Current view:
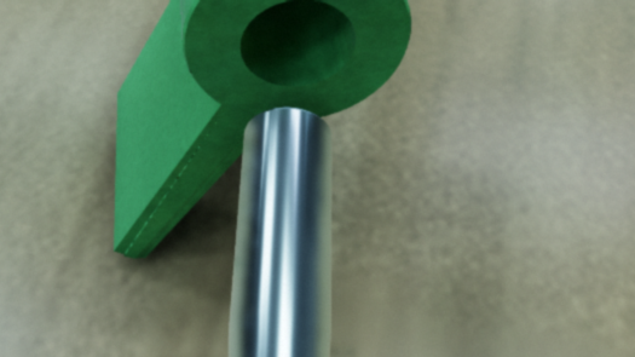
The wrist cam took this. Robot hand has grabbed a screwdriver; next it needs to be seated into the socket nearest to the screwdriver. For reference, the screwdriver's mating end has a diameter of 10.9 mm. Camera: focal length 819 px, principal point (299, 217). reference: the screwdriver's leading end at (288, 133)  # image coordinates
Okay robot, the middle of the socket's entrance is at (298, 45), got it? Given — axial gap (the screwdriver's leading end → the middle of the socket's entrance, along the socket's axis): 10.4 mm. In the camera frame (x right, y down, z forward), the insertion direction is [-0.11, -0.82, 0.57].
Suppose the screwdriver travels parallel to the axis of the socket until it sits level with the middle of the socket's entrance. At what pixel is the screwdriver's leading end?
(280, 73)

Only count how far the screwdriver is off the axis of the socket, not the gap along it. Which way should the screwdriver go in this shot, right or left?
It should go right.

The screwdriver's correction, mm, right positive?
2.8 mm

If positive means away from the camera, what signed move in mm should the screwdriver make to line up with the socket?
-4.4 mm

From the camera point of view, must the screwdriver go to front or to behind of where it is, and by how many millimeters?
To front, 4.4 mm

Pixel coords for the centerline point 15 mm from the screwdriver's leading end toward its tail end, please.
(284, 238)

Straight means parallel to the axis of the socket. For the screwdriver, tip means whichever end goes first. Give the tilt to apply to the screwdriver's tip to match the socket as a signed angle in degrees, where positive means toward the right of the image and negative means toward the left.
-8°

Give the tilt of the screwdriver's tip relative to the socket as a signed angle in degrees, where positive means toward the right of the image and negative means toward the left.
+8°

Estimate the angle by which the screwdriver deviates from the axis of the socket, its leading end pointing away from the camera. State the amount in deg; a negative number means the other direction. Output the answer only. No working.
-1

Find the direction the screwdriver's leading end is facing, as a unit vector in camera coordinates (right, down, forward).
[0.02, -0.84, 0.54]

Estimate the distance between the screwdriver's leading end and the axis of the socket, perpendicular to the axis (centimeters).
0.52 cm

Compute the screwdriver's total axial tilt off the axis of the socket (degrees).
8°
